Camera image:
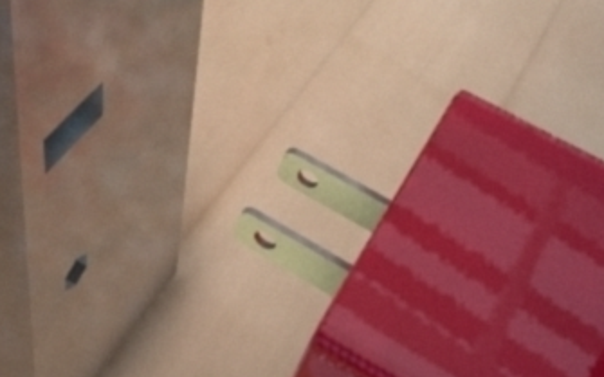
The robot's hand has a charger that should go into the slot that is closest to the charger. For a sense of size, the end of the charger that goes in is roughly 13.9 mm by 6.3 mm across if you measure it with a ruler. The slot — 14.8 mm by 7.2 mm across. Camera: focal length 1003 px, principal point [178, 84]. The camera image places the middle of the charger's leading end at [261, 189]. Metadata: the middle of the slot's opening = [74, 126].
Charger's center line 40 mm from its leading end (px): [540, 349]
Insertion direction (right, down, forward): [-0.86, -0.39, 0.34]
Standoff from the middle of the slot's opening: 29 mm
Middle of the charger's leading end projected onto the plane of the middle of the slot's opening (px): [81, 103]
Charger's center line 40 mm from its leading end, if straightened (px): [553, 330]

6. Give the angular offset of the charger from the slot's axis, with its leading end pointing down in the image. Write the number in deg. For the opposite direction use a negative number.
-4

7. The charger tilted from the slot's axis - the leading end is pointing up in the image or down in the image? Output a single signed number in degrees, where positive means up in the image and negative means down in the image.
4

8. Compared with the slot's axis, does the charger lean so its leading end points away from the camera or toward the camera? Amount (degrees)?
Toward, 5°

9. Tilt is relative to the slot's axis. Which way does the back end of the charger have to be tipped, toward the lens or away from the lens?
Toward the lens

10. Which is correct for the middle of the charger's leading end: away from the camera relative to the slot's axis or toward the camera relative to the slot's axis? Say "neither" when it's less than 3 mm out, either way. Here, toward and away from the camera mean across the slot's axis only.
neither

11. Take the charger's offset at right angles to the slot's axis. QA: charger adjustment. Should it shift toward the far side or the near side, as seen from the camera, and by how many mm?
Far side, 1 mm
